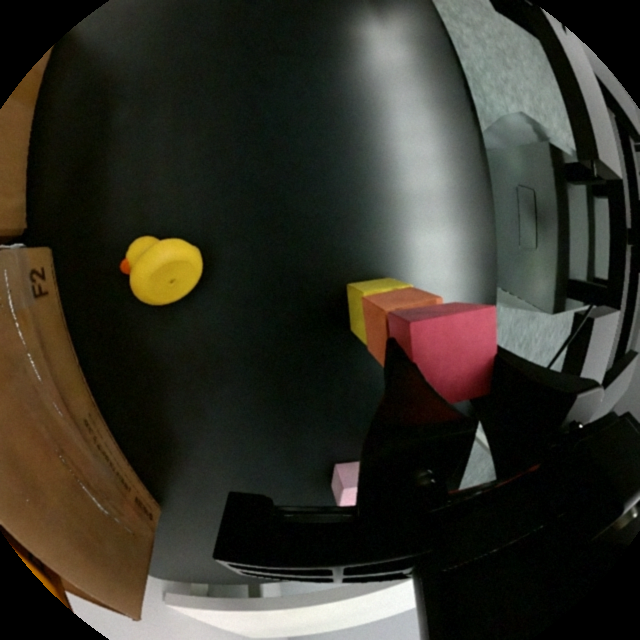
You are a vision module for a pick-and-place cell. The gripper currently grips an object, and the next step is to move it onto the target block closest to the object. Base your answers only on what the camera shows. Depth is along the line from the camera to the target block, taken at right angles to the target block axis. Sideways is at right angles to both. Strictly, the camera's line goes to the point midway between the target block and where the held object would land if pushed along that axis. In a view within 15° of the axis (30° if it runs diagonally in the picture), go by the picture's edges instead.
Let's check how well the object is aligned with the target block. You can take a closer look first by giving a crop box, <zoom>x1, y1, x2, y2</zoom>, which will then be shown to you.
<zoom>350, 260, 500, 410</zoom>
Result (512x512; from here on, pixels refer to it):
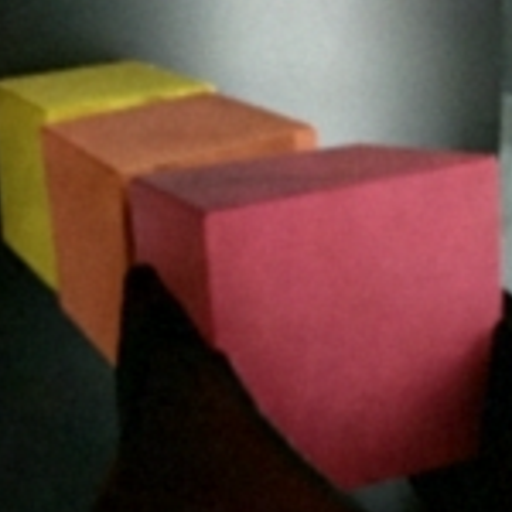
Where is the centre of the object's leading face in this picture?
(259, 277)
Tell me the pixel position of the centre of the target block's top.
(231, 260)
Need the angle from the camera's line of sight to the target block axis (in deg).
37°
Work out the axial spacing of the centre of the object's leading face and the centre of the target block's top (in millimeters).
7.4 mm
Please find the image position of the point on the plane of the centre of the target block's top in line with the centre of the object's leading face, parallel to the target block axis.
(233, 261)
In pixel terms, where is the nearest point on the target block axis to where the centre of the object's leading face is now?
(256, 277)
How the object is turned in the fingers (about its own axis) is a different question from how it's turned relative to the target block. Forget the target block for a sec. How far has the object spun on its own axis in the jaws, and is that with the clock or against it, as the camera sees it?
5 degrees against the clock
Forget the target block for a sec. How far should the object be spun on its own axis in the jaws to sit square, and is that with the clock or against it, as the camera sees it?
5 degrees with the clock
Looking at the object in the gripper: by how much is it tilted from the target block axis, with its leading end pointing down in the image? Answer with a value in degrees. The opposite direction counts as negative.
+1
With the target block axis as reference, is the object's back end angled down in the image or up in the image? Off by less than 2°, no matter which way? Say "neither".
neither
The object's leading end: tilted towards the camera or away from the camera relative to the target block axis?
Away
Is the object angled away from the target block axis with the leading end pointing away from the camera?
Yes
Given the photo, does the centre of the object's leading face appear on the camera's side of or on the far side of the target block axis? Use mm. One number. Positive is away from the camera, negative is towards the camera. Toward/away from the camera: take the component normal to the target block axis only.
+0.5
